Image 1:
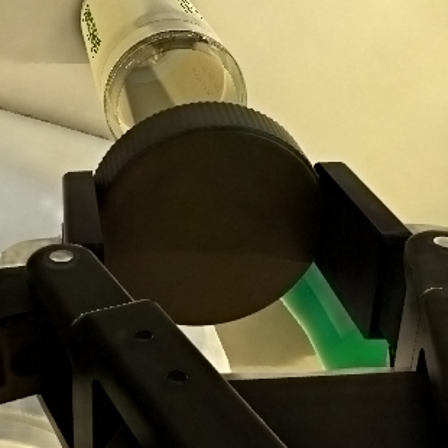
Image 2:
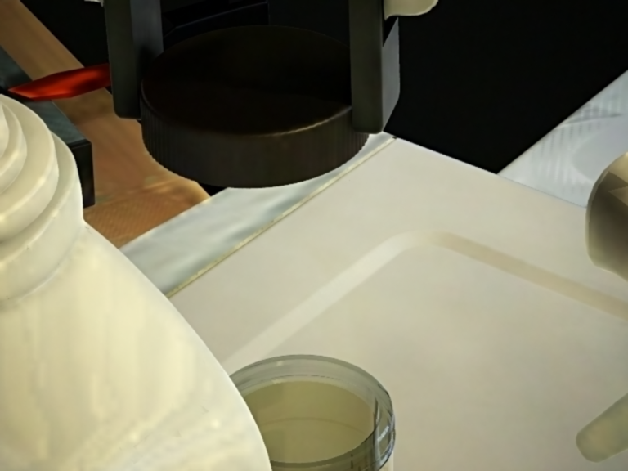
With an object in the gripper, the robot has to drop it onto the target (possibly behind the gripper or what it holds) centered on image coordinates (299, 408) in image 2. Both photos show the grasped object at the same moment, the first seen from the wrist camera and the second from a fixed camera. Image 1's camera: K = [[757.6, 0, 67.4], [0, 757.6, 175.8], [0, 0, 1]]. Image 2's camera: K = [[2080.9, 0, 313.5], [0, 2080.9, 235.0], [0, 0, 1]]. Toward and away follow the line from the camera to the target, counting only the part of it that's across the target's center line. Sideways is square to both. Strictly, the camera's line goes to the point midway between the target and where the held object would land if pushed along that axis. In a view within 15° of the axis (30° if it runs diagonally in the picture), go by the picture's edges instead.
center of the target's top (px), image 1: (177, 107)
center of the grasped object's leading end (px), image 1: (198, 204)
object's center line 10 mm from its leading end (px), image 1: (207, 227)
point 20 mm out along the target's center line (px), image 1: (190, 133)
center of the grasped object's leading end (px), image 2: (256, 128)
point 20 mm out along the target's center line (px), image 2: (297, 341)
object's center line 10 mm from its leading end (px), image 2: (254, 89)
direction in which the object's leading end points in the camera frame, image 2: [0.03, 0.83, 0.55]
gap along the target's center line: 73 mm
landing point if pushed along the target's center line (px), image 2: (267, 387)
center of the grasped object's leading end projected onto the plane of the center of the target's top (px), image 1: (148, 88)

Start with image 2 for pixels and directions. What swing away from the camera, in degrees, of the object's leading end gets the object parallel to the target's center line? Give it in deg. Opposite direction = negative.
0

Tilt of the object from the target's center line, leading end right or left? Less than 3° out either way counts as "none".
none

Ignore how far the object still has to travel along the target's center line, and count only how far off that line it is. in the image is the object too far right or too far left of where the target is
too far left

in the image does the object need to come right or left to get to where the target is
right

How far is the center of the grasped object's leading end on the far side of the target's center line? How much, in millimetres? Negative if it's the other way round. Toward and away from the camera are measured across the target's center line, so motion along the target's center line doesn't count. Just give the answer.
9

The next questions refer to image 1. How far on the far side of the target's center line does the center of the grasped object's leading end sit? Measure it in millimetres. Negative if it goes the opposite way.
-10
